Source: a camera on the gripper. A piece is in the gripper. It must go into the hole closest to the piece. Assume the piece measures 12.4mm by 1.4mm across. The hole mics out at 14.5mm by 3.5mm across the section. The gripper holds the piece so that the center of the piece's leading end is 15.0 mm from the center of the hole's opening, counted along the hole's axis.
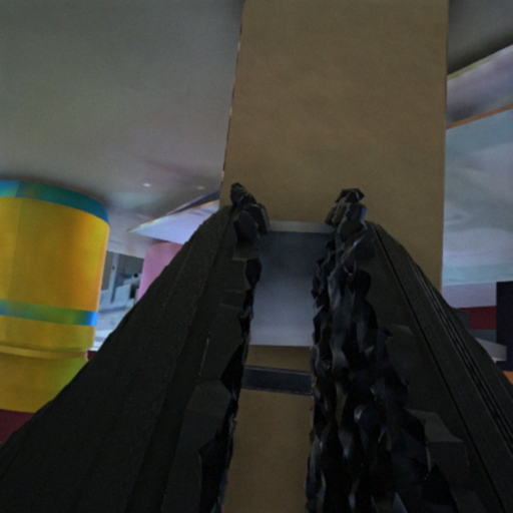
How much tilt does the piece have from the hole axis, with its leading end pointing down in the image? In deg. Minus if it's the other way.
19

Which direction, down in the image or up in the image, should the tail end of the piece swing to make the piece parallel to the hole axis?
Down

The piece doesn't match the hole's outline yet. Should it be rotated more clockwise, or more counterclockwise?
It should be rotated more clockwise.

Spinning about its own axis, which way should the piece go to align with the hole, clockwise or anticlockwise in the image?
It should go clockwise.

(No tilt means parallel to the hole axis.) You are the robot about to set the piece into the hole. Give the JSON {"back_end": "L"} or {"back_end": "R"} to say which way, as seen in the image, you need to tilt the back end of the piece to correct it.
{"back_end": "L"}

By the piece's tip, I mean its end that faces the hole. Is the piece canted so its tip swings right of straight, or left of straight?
Left

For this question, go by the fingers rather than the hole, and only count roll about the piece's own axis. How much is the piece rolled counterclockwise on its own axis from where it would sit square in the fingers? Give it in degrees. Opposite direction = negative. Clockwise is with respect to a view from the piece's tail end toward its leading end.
6

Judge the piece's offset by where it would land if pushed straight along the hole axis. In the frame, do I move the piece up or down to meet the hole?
down

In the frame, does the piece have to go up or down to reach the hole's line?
It has to go down in the frame.
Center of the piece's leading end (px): [272, 341]
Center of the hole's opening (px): [277, 380]
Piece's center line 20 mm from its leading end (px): [286, 277]
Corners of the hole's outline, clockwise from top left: [238, 366], [318, 374], [317, 394], [236, 386]
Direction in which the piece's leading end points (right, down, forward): [-0.06, 0.53, 0.85]
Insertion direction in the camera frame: [0.00, 0.23, 0.97]
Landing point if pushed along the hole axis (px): [270, 347]
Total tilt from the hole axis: 19 degrees
